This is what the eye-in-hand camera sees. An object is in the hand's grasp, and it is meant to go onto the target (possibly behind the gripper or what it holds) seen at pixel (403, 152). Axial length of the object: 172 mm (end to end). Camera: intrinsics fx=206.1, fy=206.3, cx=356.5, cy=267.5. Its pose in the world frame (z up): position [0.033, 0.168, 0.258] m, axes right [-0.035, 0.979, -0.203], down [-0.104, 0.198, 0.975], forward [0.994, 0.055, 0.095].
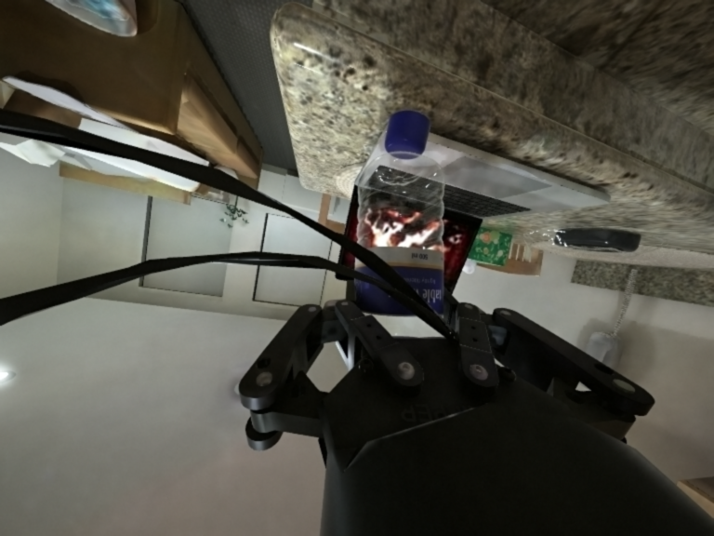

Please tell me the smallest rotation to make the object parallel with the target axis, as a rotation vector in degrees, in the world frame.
[9, 10, 0]
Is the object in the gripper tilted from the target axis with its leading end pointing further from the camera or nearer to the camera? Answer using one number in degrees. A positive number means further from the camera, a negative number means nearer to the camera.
9
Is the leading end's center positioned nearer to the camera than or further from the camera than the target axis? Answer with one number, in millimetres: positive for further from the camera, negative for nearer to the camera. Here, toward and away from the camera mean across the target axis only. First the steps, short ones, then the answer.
Leading end at [399, 171], target at [403, 152]
Gap along the axis ≈ 11.8 mm
Pushed straight on, it lands at [402, 155]
Its miss has a component of 3.4 px further from the camera
Scale that way ≈ 0.63 px/mm
Offset = 3.4 / 0.63 = 5.4 mm
Answer: 5.4
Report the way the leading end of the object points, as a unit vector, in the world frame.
[0.18, -0.15, -0.97]
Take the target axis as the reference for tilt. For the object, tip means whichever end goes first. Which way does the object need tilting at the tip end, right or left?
Right
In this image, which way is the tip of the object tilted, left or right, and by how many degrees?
Left, 10 degrees
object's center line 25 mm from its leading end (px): [398, 202]
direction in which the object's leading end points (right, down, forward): [0.04, -1.00, 0.08]
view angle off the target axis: 65 degrees
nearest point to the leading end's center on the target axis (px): [399, 168]
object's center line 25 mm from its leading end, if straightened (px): [392, 203]
